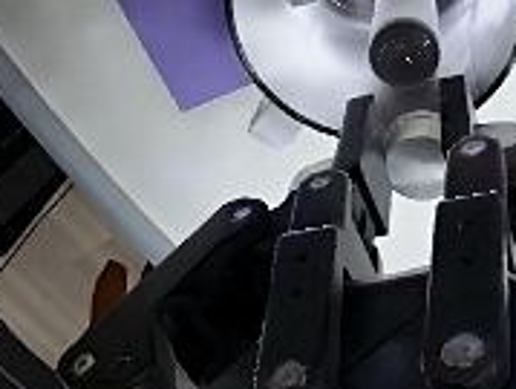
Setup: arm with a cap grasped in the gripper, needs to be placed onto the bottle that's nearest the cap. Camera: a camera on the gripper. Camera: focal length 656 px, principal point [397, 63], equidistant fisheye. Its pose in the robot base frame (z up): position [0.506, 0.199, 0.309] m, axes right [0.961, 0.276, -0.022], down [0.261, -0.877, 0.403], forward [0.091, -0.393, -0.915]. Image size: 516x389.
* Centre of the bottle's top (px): [403, 67]
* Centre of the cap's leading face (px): [422, 143]
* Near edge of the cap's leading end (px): [422, 110]
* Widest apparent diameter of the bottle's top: 51 px
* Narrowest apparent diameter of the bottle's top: 45 px
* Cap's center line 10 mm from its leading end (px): [422, 162]
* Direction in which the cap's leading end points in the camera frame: [0.03, -0.42, 0.91]
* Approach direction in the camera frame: [0.02, -0.40, 0.91]
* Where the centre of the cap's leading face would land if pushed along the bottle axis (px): [421, 96]
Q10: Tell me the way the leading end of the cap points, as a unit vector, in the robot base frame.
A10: [0.01, 0.02, -1.00]
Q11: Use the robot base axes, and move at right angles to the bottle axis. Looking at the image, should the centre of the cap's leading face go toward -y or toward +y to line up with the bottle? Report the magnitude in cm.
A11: +y, 0.8 cm
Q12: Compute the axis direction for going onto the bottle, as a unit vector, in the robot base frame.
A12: [0.00, 0.00, -1.00]
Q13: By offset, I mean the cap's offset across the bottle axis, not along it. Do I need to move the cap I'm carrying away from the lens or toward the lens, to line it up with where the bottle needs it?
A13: I need to move it toward the lens.
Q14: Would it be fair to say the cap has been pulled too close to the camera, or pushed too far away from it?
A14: pushed
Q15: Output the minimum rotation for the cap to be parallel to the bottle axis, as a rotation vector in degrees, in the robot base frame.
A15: [-1, 0, 0]
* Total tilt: 1°
